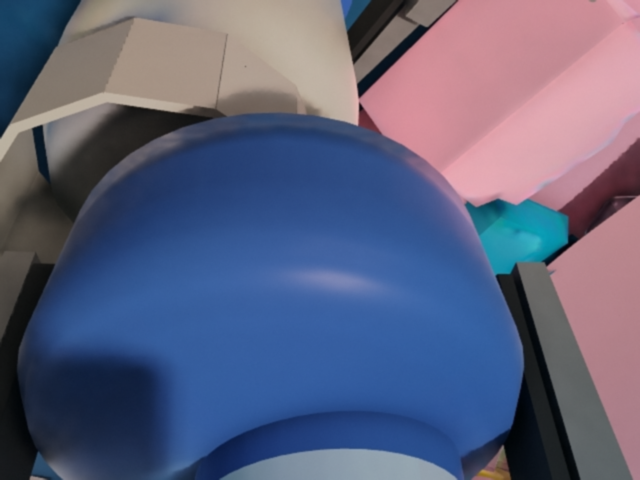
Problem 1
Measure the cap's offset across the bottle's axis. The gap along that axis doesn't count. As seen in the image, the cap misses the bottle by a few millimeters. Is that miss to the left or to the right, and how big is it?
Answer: To the right, 19.0 mm

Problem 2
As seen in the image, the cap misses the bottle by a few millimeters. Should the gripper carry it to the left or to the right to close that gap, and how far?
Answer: To the left, 19.0 mm

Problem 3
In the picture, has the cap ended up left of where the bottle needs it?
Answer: No

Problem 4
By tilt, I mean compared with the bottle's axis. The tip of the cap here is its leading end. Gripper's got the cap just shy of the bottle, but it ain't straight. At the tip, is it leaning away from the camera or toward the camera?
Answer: Away

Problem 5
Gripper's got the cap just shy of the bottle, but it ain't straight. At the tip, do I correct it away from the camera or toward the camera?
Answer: Toward

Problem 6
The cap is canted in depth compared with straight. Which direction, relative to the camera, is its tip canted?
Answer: Away from the camera
